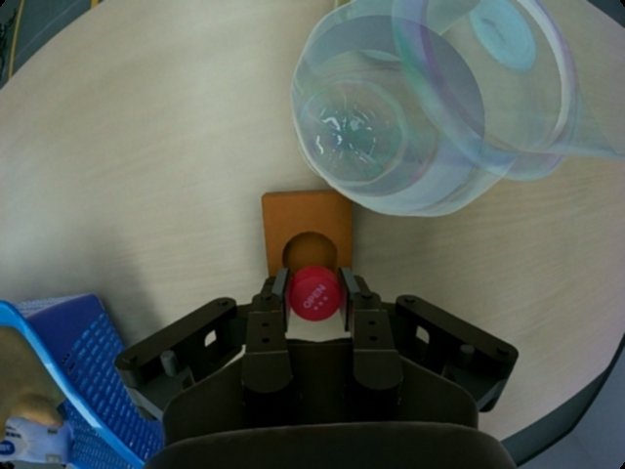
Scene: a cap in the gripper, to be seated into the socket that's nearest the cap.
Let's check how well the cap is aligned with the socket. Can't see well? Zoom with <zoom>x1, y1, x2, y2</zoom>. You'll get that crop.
<zoom>260, 200, 390, 330</zoom>
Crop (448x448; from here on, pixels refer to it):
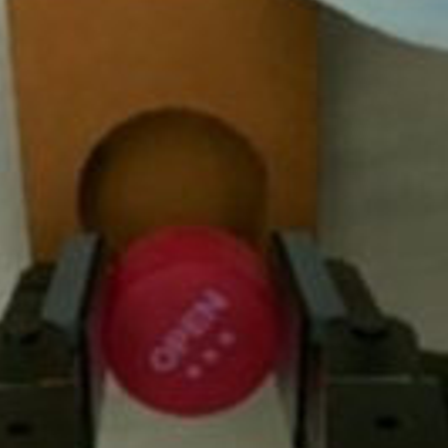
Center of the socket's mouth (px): (173, 201)
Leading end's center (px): (189, 304)
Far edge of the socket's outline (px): (178, 288)
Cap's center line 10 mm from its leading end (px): (190, 330)
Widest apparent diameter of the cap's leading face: 170 px
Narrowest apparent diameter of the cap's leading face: 152 px
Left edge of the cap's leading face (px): (104, 308)
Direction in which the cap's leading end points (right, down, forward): [-0.01, -0.23, 0.97]
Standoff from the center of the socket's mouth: 14.5 mm
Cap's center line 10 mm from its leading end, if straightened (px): (191, 333)
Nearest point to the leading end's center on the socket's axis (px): (174, 233)
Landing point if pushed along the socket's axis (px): (186, 268)
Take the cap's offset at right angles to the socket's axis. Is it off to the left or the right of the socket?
right
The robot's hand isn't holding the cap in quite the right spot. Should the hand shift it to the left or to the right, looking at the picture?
It should shift it to the left.
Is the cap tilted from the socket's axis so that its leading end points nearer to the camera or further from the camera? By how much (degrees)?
Further, 3°
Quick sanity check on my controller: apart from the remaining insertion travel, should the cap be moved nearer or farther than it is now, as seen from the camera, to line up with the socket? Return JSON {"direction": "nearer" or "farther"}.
{"direction": "nearer"}
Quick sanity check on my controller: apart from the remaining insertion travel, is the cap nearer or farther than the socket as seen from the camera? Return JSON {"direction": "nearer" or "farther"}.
{"direction": "farther"}
